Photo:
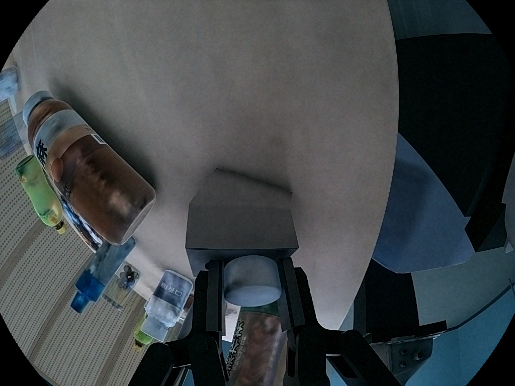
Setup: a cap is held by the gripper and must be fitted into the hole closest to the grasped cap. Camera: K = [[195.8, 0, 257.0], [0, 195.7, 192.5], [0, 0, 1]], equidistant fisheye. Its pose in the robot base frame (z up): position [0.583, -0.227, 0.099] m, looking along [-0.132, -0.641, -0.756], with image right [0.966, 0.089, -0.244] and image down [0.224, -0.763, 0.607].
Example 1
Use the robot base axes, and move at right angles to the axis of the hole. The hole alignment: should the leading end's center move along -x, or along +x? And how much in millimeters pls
-x, 9.4 mm
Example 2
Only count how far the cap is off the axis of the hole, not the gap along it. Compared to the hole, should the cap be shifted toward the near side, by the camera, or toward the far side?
Toward the far side, 6.9 mm.
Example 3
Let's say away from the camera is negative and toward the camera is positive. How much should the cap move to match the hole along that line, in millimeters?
-6.9 mm
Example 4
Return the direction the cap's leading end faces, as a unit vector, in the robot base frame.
[-0.33, -0.06, -0.94]
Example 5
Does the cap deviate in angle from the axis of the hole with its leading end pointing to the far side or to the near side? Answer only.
Far side
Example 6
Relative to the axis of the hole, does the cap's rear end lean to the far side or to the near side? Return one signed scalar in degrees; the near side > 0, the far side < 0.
15
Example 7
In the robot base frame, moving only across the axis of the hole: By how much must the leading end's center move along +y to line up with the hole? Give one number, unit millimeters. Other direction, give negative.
-7.3
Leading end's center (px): [250, 269]
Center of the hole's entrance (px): [233, 266]
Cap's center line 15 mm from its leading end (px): [253, 293]
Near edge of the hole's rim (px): [231, 257]
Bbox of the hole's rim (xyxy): [204, 257, 261, 273]
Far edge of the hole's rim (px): [234, 273]
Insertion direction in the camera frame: [-0.11, -0.79, 0.61]
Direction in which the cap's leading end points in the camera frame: [-0.09, -0.60, 0.80]
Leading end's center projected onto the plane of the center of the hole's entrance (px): [250, 262]
